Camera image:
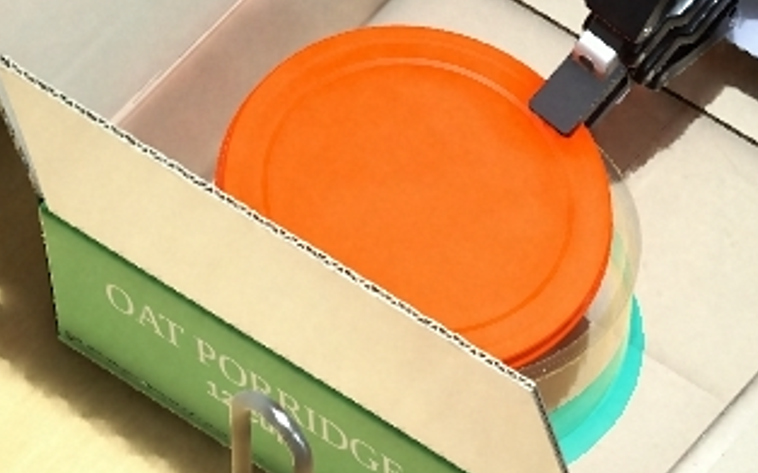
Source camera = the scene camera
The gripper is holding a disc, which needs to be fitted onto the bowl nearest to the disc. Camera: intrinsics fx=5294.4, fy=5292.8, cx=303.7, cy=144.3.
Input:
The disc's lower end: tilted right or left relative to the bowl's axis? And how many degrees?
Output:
10° left

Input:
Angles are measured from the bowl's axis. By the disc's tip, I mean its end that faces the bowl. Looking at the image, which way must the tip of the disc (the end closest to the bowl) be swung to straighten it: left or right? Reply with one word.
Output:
right

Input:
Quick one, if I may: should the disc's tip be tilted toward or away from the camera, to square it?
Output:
Toward

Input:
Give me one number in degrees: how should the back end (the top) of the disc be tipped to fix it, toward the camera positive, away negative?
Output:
-7°

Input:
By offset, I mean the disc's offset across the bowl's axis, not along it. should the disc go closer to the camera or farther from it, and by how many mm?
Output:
farther from the camera, 6.0 mm

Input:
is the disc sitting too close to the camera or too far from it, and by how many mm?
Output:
too close to the camera, 6.0 mm

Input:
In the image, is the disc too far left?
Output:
Yes
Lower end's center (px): [414, 205]
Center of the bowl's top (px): [455, 236]
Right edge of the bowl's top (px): [641, 236]
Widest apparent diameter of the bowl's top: 370 px
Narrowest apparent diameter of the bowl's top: 297 px
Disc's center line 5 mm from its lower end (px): [416, 199]
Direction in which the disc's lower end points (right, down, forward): [-0.16, 0.49, 0.86]
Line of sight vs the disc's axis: 31°
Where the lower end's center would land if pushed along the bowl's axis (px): [414, 248]
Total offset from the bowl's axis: 17.5 mm
